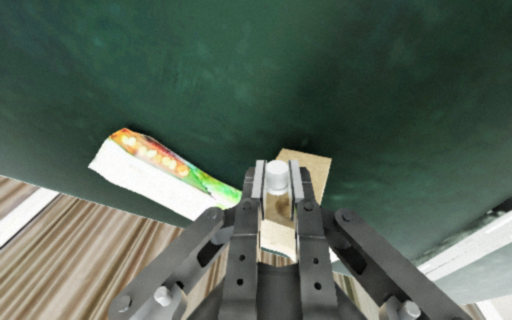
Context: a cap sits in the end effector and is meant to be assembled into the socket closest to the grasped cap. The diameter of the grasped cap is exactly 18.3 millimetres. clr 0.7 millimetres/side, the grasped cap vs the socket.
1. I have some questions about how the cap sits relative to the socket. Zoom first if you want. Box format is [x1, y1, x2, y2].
[210, 140, 310, 240]
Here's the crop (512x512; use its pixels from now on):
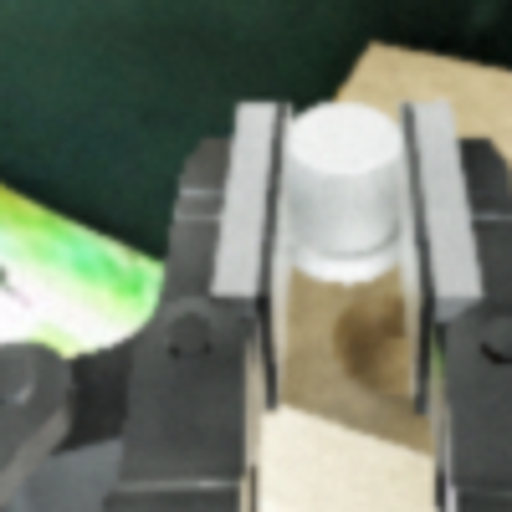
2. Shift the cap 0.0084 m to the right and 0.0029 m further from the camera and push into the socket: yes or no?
Yes. It's already straight, so go ahead.
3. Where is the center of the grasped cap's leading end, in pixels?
[342, 236]
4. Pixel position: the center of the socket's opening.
[393, 341]
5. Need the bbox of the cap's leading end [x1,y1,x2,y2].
[278, 192, 406, 284]
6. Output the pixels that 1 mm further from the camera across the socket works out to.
5.0
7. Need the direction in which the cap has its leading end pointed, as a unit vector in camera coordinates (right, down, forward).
[0.05, 0.79, 0.62]
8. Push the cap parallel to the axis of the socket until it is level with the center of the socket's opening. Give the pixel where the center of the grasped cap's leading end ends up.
[340, 352]
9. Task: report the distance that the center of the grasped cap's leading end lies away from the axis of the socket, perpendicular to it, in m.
0.0089 m
